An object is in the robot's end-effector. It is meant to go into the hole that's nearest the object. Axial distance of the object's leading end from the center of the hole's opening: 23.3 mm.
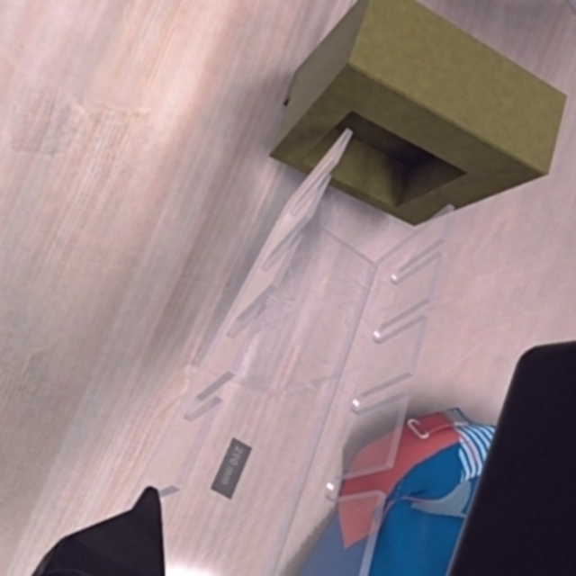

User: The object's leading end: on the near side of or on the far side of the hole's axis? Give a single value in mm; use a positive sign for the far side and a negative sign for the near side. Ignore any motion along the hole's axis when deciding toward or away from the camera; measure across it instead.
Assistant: 2.8
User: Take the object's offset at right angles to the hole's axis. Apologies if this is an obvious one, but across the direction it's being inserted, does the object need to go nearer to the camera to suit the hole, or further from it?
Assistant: nearer
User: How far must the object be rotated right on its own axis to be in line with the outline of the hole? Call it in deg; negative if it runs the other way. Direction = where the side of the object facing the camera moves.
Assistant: 0
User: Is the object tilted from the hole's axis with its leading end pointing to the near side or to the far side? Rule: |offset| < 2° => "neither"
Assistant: Far side
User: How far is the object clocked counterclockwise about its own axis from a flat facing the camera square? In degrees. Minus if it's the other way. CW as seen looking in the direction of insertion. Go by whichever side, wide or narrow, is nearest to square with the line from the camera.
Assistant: -19
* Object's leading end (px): x=363, y=205
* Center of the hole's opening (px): x=376, y=166
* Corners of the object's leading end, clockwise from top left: x=348, y=127, x=454, y=206, x=375, y=267, x=284, y=205
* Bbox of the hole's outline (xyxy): [299, 110, 468, 207]
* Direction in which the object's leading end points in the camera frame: [0.34, -0.74, 0.58]
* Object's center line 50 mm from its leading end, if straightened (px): x=336, y=289
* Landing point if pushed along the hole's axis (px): x=375, y=168
